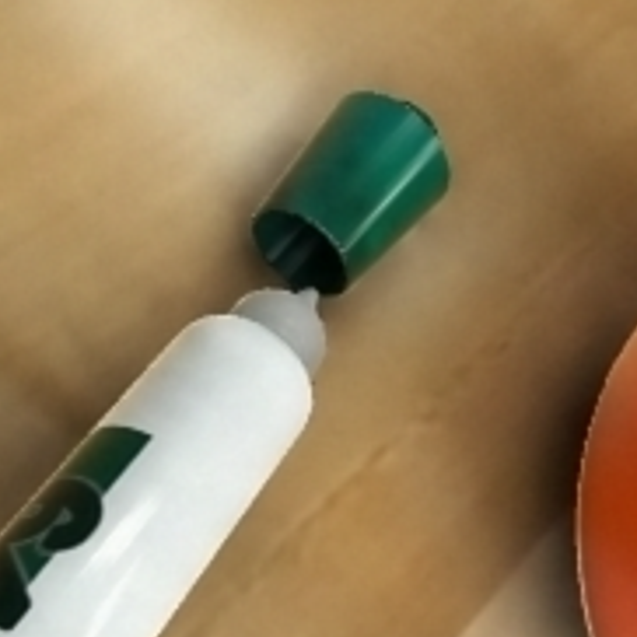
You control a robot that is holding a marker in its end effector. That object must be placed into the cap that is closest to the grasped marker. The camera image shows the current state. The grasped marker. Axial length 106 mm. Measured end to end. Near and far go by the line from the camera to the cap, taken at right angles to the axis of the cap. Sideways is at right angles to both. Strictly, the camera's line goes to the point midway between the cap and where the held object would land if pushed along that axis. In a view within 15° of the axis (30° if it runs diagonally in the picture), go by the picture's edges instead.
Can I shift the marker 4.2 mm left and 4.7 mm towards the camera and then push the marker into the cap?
Not yet. That move goes the wrong way. Tilt the marker's back end 10 degrees away from the camera, pivoting on its leading end. Move the marker 4.2 mm left and 4.7 mm away from the camera. Then slide it straight in.

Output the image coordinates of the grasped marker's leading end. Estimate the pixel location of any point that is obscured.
(312, 292)

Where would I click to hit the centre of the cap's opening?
(299, 254)

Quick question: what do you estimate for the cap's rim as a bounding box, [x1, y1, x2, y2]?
[254, 210, 345, 295]

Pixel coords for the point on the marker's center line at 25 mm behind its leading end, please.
(204, 427)

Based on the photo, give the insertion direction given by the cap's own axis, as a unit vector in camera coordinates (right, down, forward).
[0.52, -0.71, 0.47]

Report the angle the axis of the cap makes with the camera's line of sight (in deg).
58

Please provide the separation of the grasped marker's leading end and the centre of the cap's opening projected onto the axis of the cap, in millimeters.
5.9

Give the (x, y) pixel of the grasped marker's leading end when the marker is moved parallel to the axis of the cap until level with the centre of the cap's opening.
(339, 261)

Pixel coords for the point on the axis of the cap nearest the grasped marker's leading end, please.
(273, 284)

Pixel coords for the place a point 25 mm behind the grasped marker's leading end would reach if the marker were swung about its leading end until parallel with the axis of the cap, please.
(188, 438)

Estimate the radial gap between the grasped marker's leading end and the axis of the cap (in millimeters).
6.4
